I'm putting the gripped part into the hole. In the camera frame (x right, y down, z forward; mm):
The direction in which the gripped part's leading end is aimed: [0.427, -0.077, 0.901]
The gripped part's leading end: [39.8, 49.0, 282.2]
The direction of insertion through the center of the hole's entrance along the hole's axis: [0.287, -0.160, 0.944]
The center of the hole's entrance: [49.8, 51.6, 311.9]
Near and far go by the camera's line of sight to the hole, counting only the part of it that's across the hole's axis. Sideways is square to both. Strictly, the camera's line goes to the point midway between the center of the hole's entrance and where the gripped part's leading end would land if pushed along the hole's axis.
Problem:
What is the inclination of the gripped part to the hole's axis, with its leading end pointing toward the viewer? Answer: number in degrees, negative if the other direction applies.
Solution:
-1
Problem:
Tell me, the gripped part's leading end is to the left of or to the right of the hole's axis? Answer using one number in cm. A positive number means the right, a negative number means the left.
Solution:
-0.40
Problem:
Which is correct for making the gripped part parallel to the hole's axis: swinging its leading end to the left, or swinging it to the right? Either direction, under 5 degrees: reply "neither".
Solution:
left
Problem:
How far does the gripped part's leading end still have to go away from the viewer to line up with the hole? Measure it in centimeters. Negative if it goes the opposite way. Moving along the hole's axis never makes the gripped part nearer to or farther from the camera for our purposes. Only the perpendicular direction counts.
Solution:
0.64
